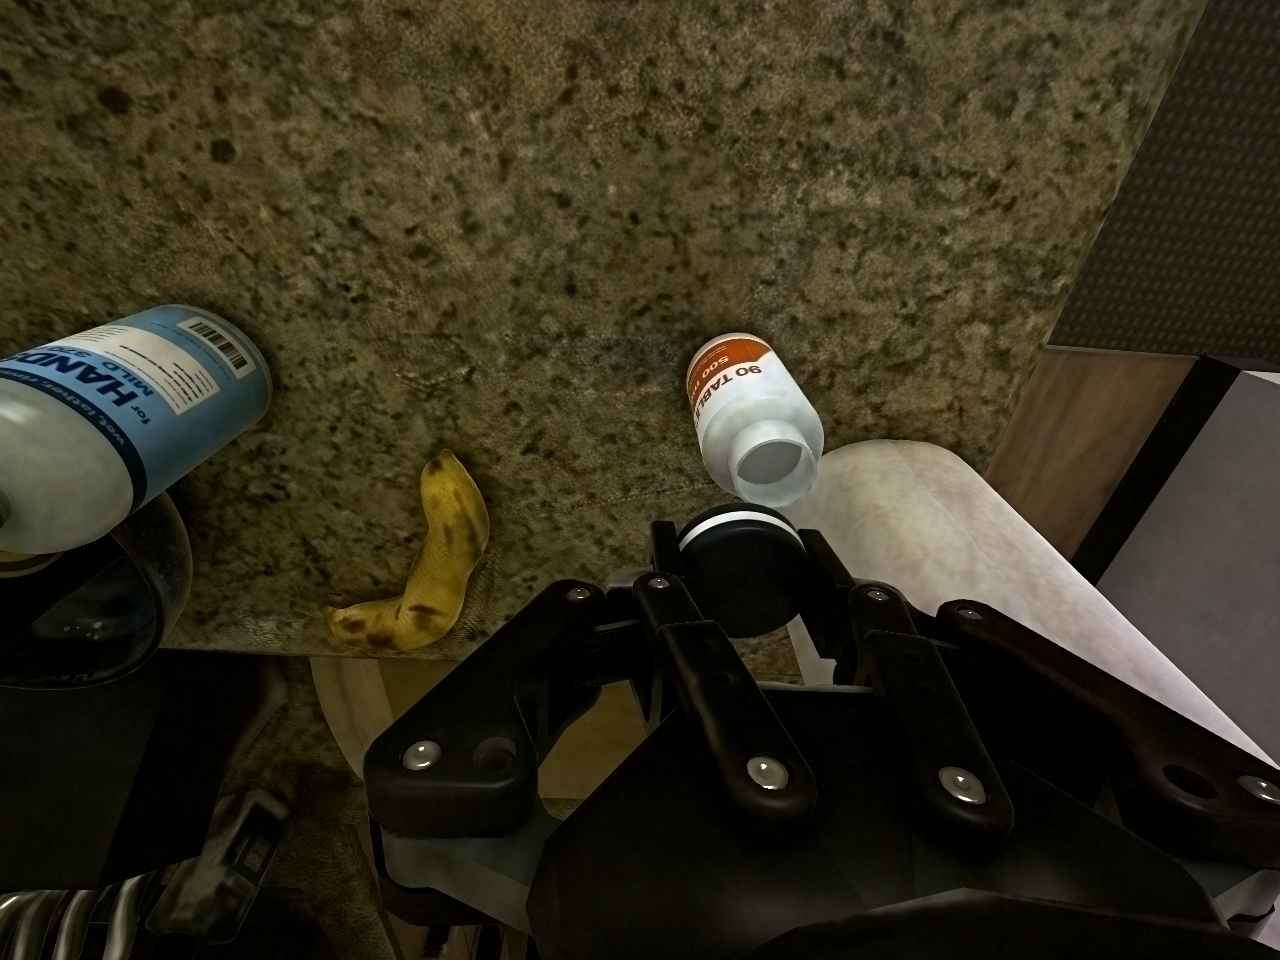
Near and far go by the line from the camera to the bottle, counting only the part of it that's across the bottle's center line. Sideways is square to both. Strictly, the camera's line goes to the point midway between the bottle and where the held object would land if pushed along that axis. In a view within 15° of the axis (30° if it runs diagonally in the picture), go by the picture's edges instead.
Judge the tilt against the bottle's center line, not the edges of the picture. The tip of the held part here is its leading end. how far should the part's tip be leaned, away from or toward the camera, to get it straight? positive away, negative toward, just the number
-4.2°

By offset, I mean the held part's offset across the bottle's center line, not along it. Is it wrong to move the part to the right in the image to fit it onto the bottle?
No

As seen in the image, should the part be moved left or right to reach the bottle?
Right
